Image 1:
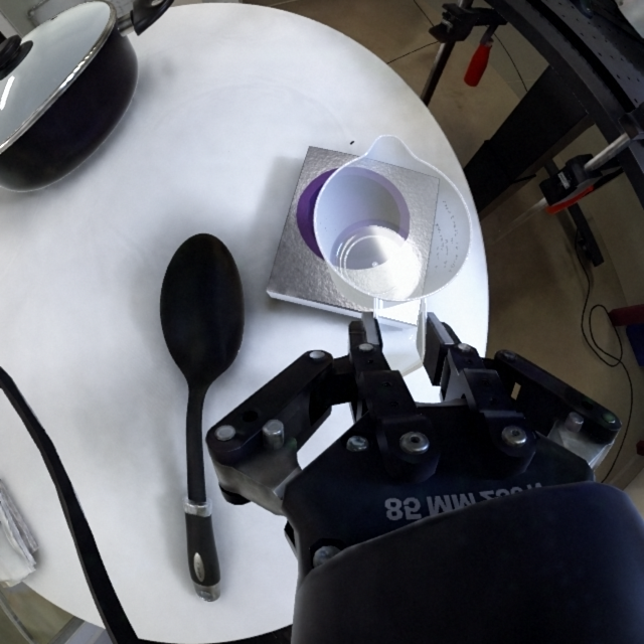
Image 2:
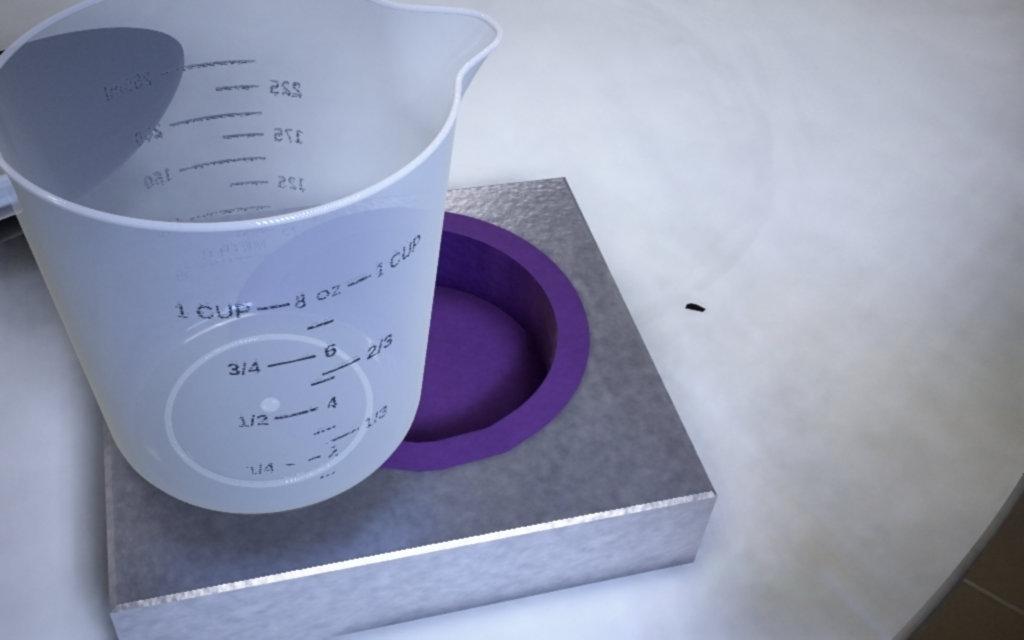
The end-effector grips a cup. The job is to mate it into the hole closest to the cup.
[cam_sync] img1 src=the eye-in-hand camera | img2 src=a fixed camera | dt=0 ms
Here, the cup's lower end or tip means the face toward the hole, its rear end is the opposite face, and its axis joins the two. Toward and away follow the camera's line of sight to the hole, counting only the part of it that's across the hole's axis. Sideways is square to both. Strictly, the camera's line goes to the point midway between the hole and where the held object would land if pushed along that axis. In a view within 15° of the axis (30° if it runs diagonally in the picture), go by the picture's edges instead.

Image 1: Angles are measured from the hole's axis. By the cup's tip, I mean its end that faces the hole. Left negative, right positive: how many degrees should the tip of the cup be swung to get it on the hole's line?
-3°

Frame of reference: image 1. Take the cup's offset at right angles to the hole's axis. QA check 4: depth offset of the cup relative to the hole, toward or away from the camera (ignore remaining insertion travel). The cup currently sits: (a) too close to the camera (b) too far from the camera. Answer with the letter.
a

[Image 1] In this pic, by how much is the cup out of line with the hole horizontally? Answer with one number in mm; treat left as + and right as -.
-29.5 mm

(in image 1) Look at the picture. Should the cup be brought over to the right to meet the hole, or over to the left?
left

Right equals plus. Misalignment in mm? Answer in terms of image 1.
29.5 mm
